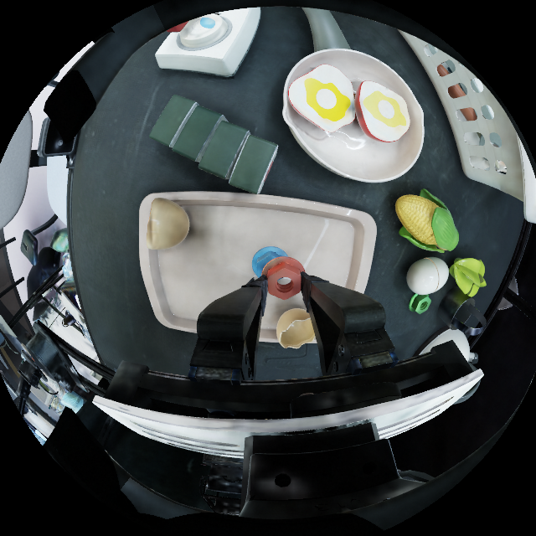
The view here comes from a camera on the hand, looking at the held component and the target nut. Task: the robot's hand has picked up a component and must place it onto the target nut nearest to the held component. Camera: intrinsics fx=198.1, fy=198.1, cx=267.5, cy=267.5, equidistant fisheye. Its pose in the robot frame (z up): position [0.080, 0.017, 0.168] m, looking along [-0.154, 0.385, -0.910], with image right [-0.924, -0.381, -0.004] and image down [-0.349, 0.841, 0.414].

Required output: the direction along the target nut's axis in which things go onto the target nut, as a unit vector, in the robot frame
[0.00, 0.00, -1.00]
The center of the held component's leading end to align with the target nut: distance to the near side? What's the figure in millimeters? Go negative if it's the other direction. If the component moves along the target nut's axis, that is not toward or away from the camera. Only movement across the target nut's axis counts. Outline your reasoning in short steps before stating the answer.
Leading end at (283, 276), target nut at (271, 270)
Gap along the axis ≈ 14.9 mm
Pushed straight on, it lands at (282, 268)
Its miss has a component of 0.8 px to the near side
Scale that way ≈ 1.07 px/mm
Offset = 0.8 / 1.07 = 0.7 mm
=> -0.7
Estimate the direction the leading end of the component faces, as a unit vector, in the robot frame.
[0.00, -0.03, -1.00]
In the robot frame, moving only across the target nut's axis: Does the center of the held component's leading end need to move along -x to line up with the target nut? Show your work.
Move right ≈ -9.7 mm, along [-0.88, -0.47, 0.00]
Move to the far side ≈ 0.8 mm, along [-0.47, 0.88, 0.00]
x: -9.7 × -0.88 + 0.8 × -0.47 = 8.2 mm
=> no
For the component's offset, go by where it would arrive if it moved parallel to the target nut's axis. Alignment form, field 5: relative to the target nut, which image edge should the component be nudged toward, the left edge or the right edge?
Left edge
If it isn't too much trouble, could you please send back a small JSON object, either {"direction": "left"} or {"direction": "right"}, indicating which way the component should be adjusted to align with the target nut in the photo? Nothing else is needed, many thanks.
{"direction": "left"}
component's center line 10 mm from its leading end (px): (284, 282)
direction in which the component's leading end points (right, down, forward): [0.02, -0.44, 0.90]
